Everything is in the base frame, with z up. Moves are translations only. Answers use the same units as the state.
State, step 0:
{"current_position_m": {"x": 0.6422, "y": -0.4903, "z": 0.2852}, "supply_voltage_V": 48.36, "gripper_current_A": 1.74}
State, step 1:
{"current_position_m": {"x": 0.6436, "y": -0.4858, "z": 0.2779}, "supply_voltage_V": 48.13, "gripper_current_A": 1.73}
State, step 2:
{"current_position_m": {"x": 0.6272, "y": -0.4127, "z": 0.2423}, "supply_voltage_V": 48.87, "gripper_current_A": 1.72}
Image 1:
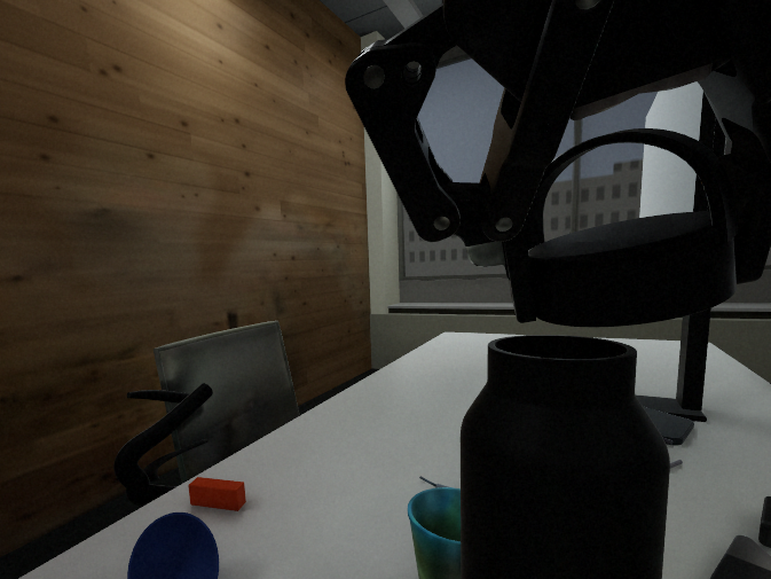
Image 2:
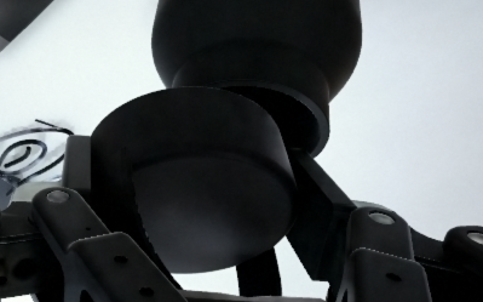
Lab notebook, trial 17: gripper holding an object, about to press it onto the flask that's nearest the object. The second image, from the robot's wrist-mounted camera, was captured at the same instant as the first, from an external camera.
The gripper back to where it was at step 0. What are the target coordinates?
{"x": 0.6422, "y": -0.4903, "z": 0.2852}

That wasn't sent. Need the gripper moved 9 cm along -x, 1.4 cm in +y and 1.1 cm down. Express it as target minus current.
{"x": -0.0900, "y": 0.0140, "z": -0.0110}
